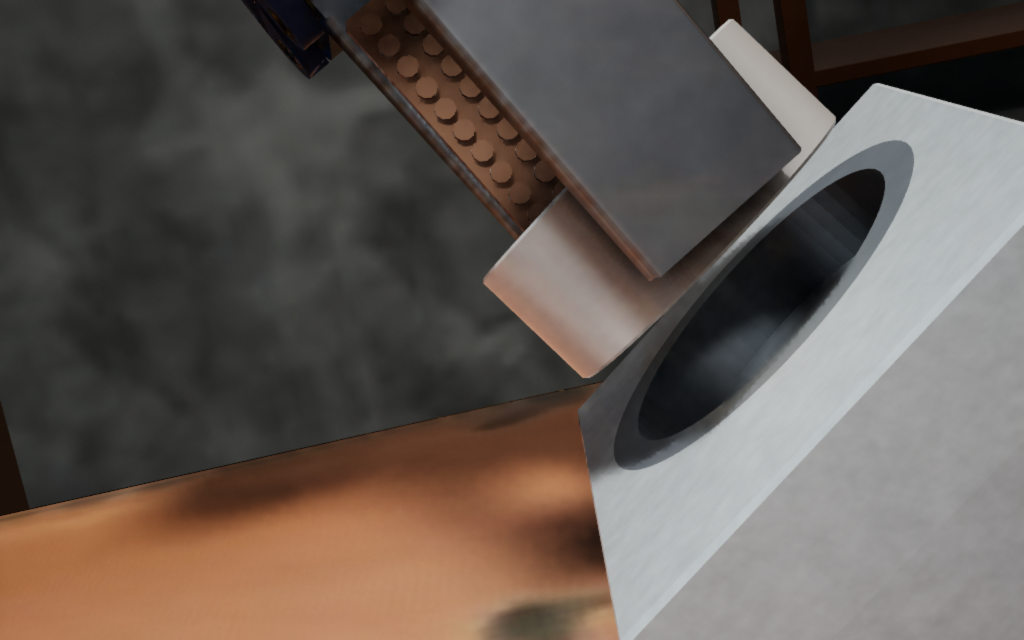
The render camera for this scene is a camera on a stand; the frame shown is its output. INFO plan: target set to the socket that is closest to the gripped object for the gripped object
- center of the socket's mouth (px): x=756, y=302
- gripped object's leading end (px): x=708, y=250
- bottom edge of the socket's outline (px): x=639, y=433
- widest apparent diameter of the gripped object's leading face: 361 px
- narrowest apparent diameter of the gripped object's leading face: 25 px
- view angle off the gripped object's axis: 86°
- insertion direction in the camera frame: [0.76, 0.64, 0.14]
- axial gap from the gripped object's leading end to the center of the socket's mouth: 11.0 mm
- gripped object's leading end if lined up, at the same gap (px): x=695, y=249
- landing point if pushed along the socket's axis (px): x=771, y=305
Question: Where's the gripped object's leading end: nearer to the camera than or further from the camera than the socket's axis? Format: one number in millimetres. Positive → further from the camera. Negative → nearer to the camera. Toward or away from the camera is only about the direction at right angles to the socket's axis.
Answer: -6.8
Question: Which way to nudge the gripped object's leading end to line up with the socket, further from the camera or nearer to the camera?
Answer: further
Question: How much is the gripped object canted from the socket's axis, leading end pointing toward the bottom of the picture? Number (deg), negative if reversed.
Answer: +2
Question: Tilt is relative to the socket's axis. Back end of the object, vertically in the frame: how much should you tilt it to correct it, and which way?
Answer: 2°, down
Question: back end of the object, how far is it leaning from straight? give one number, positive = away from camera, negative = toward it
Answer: +8°
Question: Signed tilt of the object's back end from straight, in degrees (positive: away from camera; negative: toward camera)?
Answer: +8°
